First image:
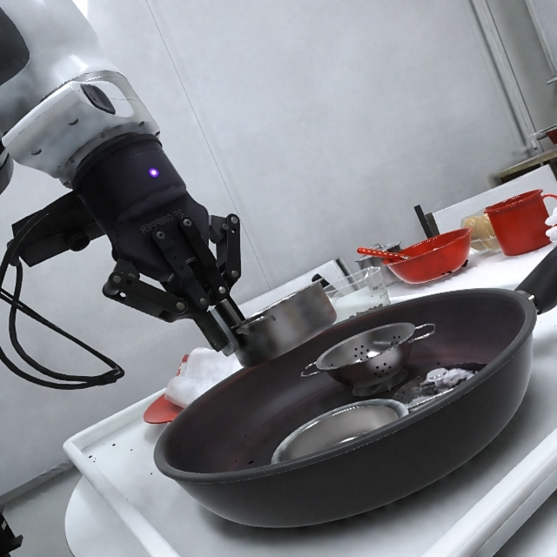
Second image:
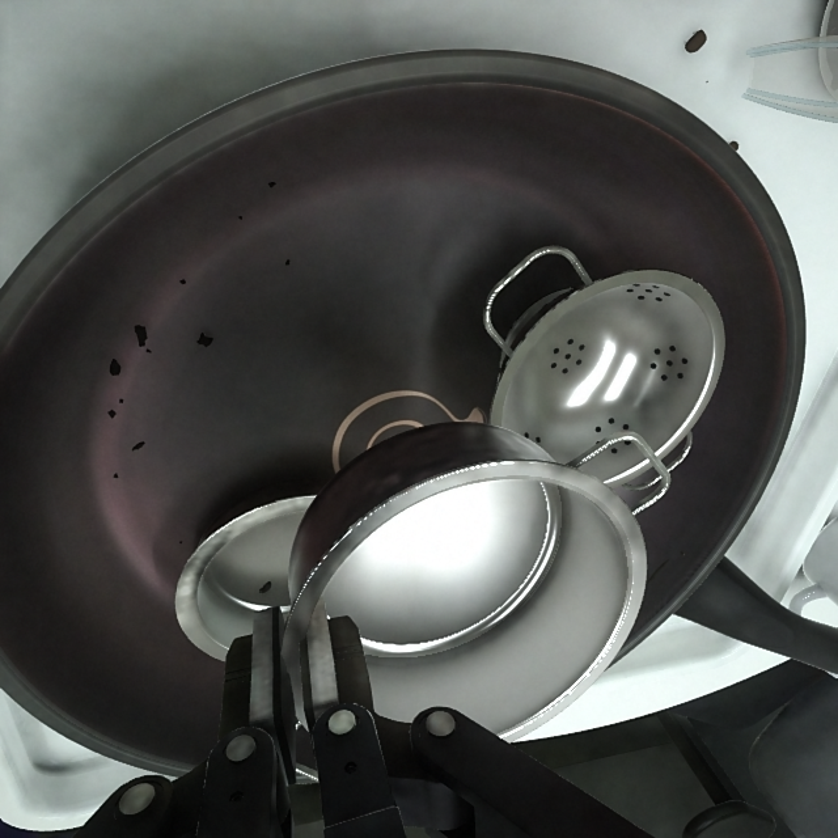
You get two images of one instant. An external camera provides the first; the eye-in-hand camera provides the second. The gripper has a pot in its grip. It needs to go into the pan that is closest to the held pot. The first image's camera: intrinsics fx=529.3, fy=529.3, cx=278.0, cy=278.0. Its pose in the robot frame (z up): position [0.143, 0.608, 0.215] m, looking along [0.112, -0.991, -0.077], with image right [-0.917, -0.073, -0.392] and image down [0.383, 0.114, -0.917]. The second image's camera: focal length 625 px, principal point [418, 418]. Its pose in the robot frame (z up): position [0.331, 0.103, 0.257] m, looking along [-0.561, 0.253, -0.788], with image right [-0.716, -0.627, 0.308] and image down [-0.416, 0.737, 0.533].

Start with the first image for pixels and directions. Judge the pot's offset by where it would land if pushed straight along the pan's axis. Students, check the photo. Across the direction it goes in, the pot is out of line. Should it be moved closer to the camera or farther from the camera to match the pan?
Closer
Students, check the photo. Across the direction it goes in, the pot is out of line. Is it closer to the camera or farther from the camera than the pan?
Farther
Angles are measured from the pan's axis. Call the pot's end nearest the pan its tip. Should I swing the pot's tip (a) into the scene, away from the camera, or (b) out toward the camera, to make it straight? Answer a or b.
a
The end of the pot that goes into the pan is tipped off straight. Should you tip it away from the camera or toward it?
away
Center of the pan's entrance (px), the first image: [333, 364]
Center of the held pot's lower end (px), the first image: [291, 344]
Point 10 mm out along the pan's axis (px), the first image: [328, 353]
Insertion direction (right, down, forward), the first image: [0.39, 0.92, 0.08]
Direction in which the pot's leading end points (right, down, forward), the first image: [0.47, 0.88, -0.02]
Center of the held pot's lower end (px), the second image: [433, 546]
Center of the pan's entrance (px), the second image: [444, 537]
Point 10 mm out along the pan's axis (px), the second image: [453, 556]
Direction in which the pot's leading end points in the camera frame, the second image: [-0.29, -0.42, 0.86]
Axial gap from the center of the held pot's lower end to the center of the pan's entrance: 26.3 mm
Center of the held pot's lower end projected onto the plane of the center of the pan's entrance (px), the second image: [408, 493]
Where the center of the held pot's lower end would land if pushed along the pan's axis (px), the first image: [303, 372]
